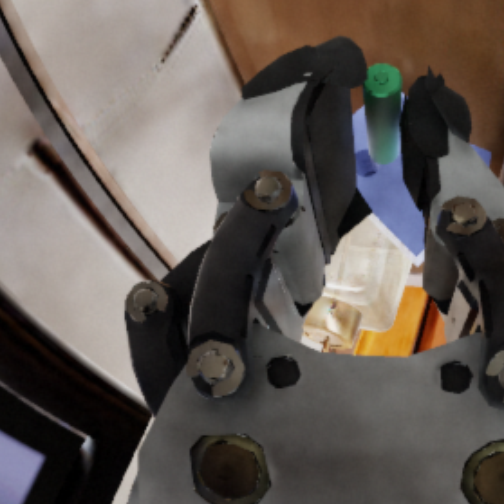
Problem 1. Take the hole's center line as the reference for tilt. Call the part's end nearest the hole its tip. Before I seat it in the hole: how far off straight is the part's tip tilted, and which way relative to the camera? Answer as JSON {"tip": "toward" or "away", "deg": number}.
{"tip": "toward", "deg": 2.8}

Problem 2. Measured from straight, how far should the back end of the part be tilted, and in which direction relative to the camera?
2.8°, toward the camera

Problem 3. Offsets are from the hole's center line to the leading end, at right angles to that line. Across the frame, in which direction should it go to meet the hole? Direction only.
left

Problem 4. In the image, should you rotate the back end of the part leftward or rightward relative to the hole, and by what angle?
Leftward, 4.8°

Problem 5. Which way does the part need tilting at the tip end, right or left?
Right

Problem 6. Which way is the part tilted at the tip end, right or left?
Left

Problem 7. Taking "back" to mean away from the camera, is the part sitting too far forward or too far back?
too far forward
